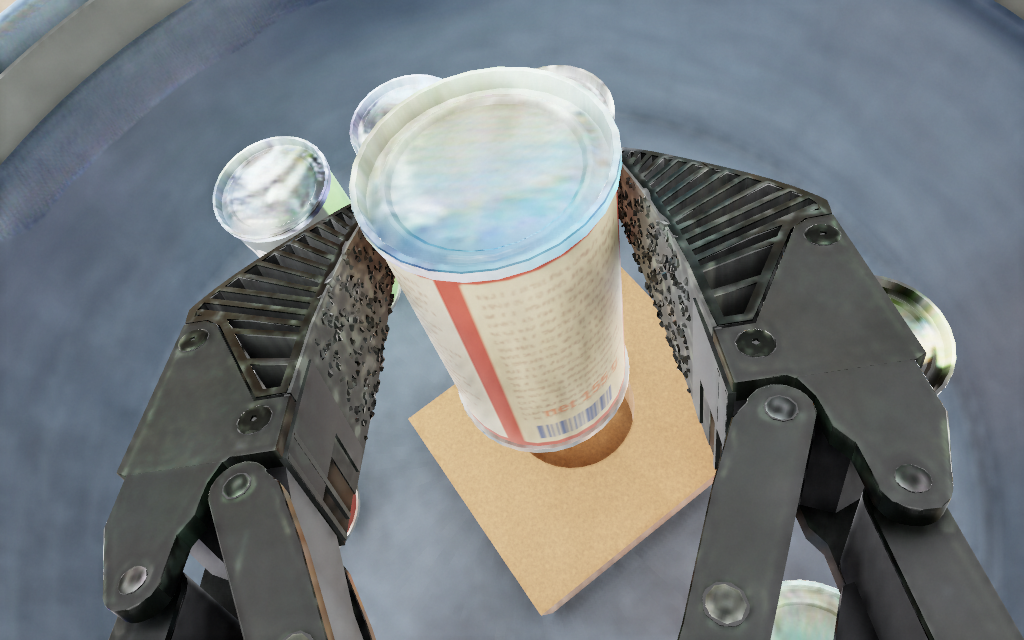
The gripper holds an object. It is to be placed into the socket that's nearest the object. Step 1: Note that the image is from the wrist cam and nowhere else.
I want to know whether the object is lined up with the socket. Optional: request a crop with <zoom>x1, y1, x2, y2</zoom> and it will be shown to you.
<zoom>320, 80, 840, 600</zoom>
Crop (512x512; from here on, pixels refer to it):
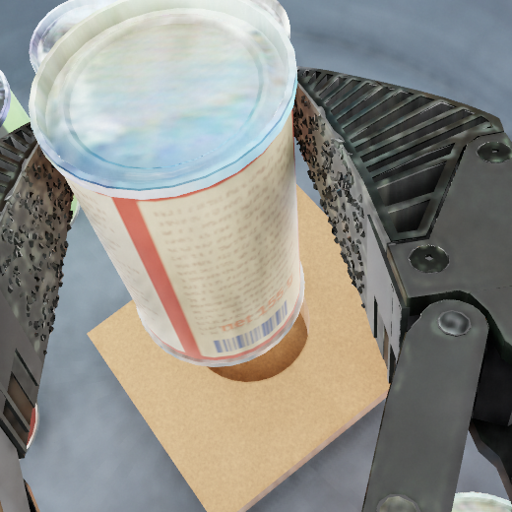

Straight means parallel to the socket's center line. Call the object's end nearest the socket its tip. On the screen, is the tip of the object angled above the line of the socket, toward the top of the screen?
No

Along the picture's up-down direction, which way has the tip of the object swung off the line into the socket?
Downward

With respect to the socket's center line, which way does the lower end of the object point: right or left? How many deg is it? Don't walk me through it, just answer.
1° right

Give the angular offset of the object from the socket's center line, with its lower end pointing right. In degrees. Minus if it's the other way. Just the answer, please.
+1

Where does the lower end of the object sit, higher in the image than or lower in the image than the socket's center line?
Lower

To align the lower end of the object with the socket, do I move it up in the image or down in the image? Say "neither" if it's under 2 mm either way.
Up
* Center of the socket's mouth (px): (247, 319)
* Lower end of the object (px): (218, 286)
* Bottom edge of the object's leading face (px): (218, 367)
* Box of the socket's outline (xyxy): [186, 261, 309, 381]
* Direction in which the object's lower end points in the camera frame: [0.17, 0.51, 0.84]
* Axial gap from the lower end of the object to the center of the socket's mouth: 81.3 mm
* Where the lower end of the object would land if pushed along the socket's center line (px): (239, 348)
